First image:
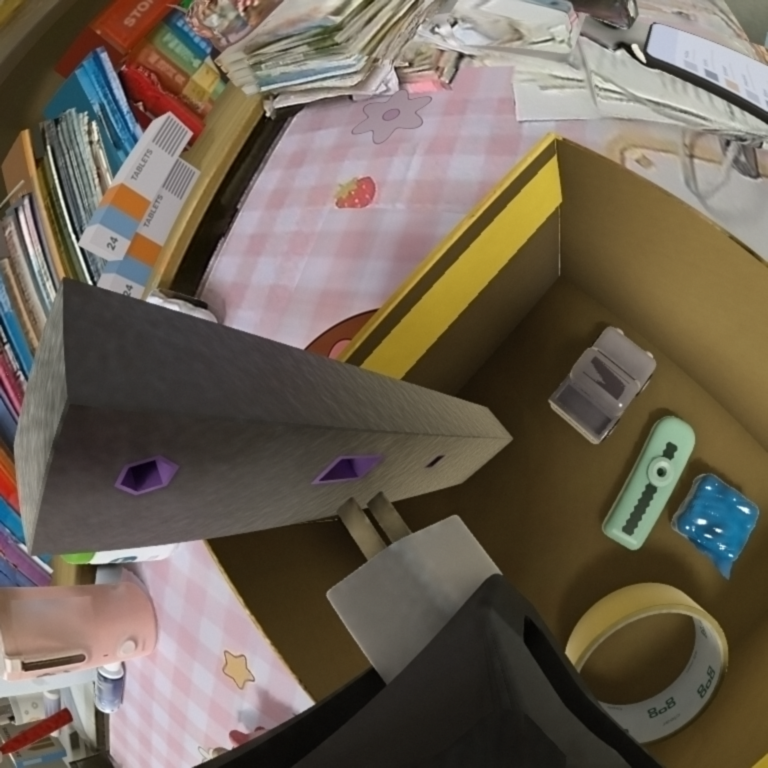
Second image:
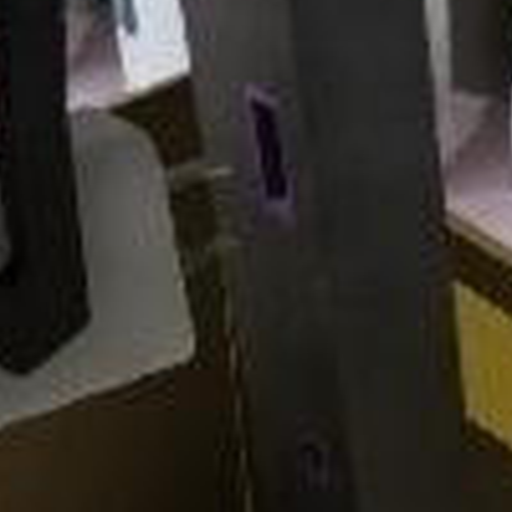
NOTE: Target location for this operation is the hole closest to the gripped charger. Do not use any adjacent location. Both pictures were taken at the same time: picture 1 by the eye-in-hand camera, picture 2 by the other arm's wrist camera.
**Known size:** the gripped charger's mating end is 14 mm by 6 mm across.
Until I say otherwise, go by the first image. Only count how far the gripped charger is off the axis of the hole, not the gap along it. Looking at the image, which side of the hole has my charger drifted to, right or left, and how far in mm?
Left, 2 mm

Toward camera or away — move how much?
10 mm toward the camera.

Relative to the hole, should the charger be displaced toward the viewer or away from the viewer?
Toward the viewer
